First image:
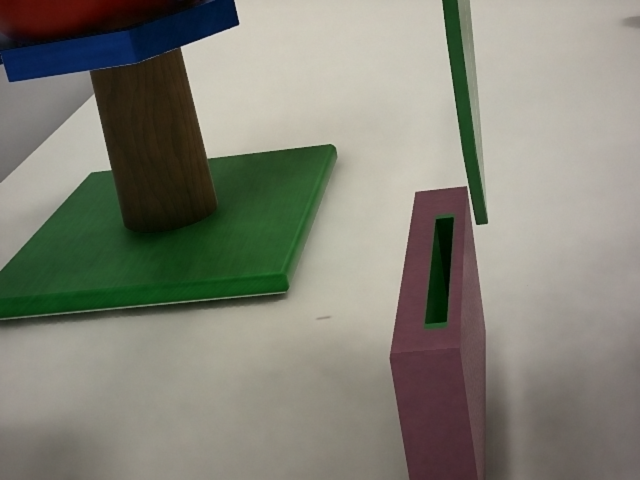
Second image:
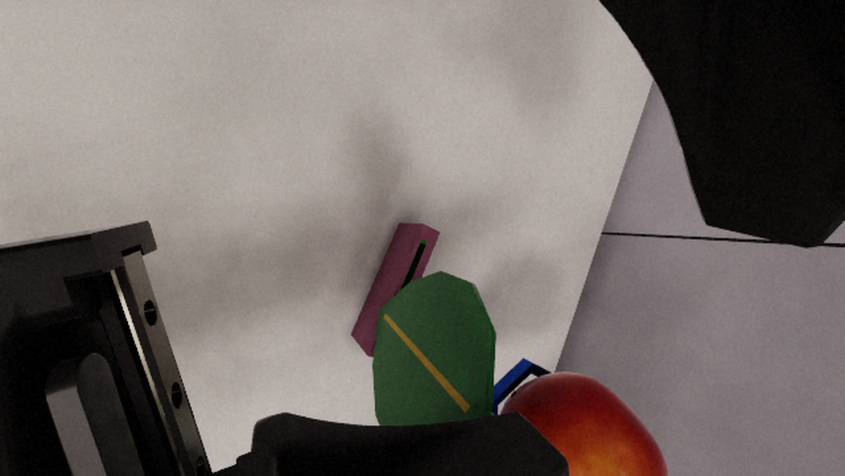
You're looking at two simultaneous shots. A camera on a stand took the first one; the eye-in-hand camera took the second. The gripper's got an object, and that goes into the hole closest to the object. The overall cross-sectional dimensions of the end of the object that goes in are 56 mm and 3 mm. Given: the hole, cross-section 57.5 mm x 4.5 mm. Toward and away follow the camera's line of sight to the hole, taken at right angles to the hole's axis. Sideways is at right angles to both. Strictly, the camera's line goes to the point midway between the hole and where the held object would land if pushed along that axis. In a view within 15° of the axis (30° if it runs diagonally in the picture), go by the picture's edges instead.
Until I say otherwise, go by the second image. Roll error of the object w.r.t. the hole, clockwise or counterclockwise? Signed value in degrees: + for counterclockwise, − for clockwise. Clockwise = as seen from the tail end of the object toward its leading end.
0

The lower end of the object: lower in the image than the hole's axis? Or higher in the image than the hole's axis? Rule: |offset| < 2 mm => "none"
Lower

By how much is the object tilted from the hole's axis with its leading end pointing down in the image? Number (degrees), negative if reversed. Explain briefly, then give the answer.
Leading end at (381, 310)
50 mm back along its center line: (409, 341)
If it were straight, that would be at (413, 334)
The difference has a component of 8.0 px down in the image
At about 2.05 px/mm, that's 8.0 / 2.05 = 3.9 mm
Its tail end leans asin(3.9 / 50) = 4° that way, so its leading end points up in the image
Answer: -4

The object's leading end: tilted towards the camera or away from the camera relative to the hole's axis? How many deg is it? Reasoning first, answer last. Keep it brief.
Leading end at (381, 310)
50 mm back along its center line: (409, 341)
If it were straight, that would be at (413, 334)
The difference has a component of 0.0 px towards the camera
At about 1.72 px/mm, that's 0.0 / 1.72 = 0.0 mm
Its tail end leans asin(0.0 / 50) = 0° that way
Answer: 0°

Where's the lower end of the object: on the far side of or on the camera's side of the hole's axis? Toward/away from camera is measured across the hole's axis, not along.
Camera's side

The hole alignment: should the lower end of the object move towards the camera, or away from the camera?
Away
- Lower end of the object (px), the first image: (482, 224)
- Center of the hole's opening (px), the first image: (440, 265)
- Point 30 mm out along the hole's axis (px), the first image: (423, 140)
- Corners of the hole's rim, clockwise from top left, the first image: (435, 218), (453, 217), (446, 322), (424, 324)
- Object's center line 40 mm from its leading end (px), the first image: (464, 61)
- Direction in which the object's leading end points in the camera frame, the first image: [0.14, 0.94, 0.30]
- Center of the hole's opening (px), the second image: (406, 284)
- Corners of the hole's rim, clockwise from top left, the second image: (420, 242), (425, 245), (391, 326), (385, 324)
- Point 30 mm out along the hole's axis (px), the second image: (426, 293)
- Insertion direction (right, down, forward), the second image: [-0.44, -0.06, 0.90]
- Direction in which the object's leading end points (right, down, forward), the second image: [-0.39, -0.13, 0.91]
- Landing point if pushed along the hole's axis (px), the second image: (381, 309)
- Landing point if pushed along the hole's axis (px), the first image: (482, 225)
